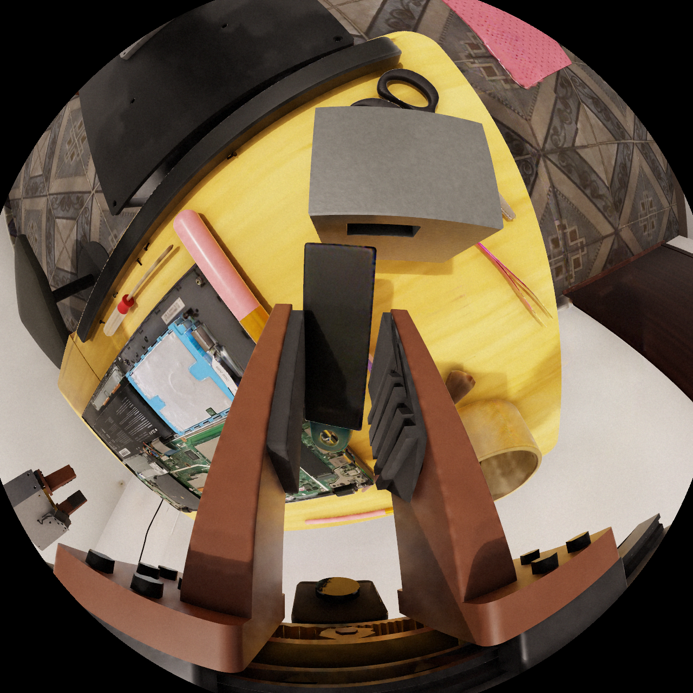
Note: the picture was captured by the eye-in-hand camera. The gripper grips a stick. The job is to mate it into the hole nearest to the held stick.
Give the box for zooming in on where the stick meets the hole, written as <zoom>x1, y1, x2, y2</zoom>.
<zoom>190, 200, 530, 540</zoom>
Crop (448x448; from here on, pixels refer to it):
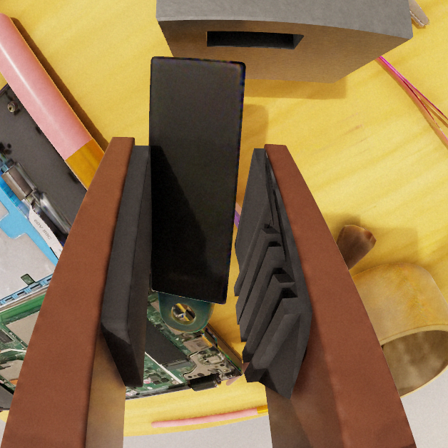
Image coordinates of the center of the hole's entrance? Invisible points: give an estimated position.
[253, 40]
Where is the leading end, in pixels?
[200, 58]
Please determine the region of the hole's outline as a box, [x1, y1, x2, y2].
[205, 30, 305, 49]
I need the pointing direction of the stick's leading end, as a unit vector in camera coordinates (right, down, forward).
[0.07, -0.93, -0.35]
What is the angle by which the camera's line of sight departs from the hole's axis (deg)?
71°
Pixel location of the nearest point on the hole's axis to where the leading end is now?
[253, 60]
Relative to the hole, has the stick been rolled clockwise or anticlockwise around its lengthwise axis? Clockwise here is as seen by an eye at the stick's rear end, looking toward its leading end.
Anticlockwise
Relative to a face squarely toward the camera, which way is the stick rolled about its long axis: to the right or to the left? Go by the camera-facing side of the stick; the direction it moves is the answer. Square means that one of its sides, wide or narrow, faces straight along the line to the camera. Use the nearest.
Left
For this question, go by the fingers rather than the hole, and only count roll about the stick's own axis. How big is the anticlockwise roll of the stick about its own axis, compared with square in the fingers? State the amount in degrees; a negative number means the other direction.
10
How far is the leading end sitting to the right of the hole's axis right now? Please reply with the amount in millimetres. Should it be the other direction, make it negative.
-10.6
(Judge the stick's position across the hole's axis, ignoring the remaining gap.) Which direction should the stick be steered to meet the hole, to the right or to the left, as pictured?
It should be steered to the right.
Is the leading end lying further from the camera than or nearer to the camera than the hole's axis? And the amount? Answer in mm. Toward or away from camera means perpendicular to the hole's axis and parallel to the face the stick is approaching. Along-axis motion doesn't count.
Nearer, 0.9 mm
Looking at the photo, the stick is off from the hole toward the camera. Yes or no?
Yes
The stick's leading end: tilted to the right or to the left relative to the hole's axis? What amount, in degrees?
Right, 4°
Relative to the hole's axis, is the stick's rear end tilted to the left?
Yes
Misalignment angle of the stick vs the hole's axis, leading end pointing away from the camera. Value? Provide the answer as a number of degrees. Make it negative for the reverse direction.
-14
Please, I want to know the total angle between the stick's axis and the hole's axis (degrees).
14°
